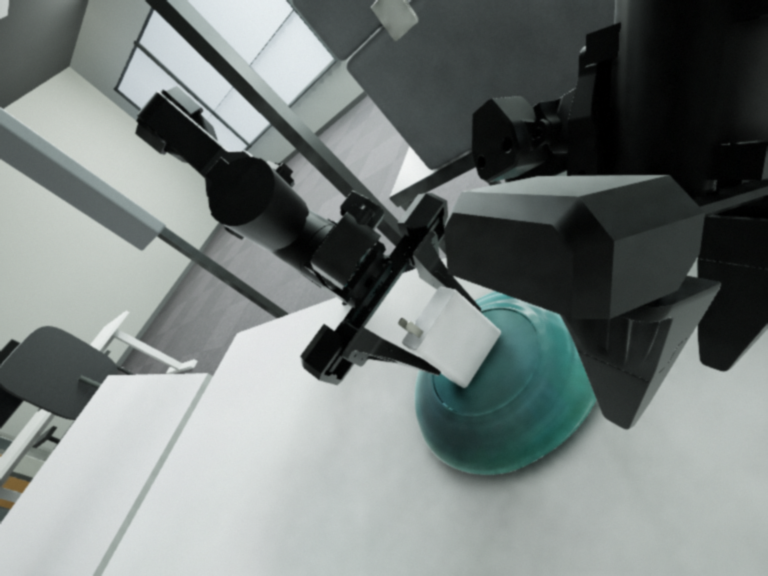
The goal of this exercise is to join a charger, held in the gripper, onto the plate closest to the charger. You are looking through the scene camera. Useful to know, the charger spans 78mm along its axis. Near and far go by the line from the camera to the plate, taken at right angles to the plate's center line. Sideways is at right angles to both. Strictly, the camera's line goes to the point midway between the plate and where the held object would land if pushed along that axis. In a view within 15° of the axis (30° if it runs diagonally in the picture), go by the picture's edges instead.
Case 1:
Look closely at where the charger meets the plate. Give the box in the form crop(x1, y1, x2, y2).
crop(380, 260, 620, 500)
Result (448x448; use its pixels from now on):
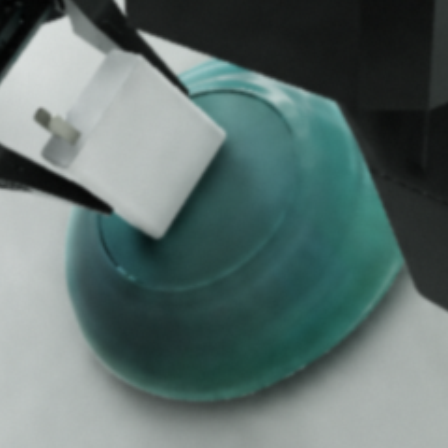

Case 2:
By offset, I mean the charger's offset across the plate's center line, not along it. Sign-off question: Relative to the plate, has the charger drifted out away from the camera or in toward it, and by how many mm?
Out away from the camera, 5.8 mm

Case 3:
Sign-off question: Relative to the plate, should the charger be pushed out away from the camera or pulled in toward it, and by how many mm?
In toward the camera, 5.8 mm

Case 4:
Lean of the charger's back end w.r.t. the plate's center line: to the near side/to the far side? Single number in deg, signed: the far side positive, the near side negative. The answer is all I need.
+5.1
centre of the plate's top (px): (188, 185)
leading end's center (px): (177, 179)
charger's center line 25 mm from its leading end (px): (143, 150)
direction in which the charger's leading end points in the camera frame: [0.71, 0.58, 0.41]
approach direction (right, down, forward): [0.65, 0.58, 0.49]
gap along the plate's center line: 1.9 mm
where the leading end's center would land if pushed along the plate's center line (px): (179, 181)
